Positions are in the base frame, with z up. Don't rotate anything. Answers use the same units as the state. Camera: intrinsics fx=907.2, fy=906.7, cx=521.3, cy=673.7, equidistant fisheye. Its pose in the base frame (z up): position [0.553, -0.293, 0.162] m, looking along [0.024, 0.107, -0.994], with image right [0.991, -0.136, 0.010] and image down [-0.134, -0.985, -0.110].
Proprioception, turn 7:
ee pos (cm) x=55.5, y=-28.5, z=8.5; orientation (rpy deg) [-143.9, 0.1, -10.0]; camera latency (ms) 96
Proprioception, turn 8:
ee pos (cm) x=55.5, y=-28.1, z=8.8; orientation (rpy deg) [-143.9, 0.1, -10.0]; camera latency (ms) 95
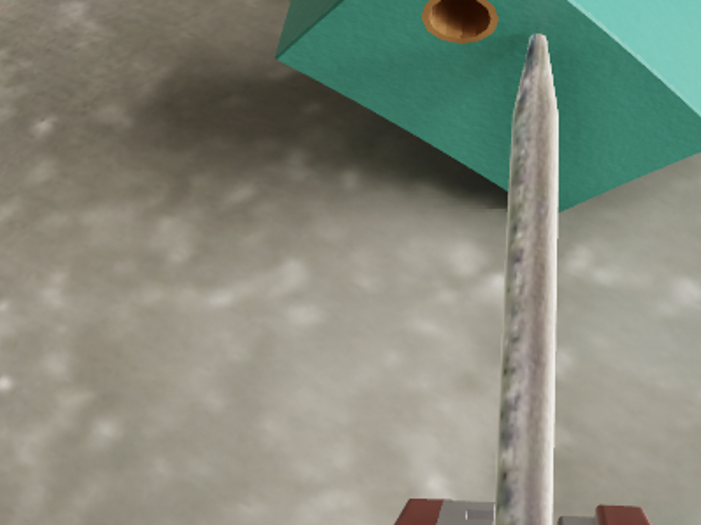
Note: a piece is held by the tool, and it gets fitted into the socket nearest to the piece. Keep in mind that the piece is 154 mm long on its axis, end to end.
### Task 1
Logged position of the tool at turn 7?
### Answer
x=55.5, y=-28.5, z=8.5

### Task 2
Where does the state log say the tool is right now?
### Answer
x=55.5, y=-28.1, z=8.8

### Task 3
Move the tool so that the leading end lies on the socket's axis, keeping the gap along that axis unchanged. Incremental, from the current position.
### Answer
x=-0.9, y=0.2, z=0.2
